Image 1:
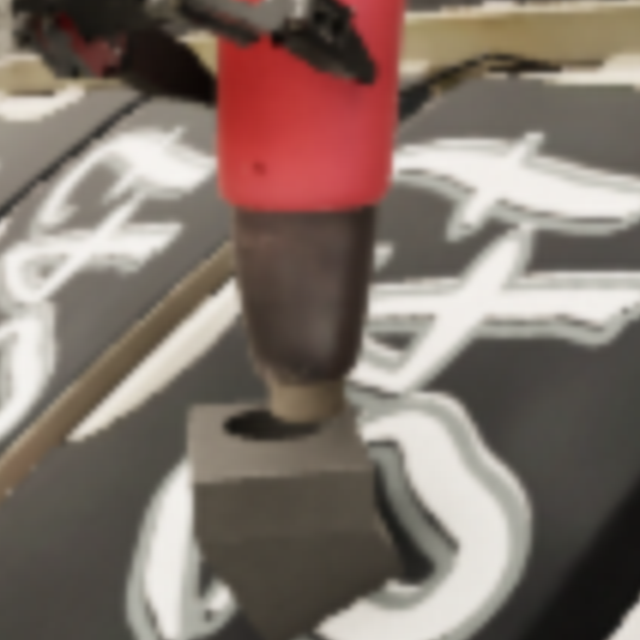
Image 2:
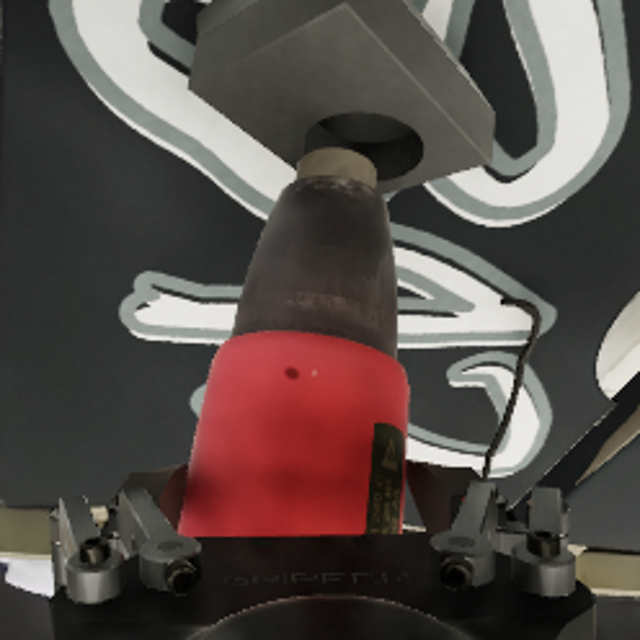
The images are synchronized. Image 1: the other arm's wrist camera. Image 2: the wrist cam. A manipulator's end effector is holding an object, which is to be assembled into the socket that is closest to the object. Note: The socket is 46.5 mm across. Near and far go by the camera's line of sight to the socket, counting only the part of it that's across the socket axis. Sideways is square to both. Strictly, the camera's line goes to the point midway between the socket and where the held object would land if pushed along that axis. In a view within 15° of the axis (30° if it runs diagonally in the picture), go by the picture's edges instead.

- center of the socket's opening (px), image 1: x=278, y=423
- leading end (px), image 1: x=308, y=409
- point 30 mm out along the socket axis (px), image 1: x=274, y=345
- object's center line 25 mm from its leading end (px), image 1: x=305, y=346
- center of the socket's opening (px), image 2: x=362, y=150
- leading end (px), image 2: x=336, y=170
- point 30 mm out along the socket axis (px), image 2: x=354, y=218
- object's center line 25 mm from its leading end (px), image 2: x=329, y=225
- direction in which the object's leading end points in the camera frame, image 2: [0.15, -0.94, 0.31]
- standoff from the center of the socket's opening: 3.9 mm
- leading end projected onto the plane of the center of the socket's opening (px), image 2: x=337, y=162
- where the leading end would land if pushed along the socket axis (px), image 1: x=309, y=419

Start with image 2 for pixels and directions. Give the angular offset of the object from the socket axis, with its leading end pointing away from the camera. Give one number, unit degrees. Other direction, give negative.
1.2

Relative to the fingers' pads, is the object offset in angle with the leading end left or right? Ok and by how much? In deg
9.6° right

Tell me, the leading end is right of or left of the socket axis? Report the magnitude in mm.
9.0 mm left

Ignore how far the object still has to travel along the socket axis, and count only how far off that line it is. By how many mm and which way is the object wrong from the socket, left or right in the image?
9.0 mm left

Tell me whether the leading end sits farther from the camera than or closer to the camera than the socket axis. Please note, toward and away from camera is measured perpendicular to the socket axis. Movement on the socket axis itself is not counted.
farther

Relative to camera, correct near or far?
Near

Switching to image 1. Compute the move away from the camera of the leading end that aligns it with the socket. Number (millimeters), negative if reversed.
-2.4

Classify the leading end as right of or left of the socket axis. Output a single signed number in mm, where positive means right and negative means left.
13.2
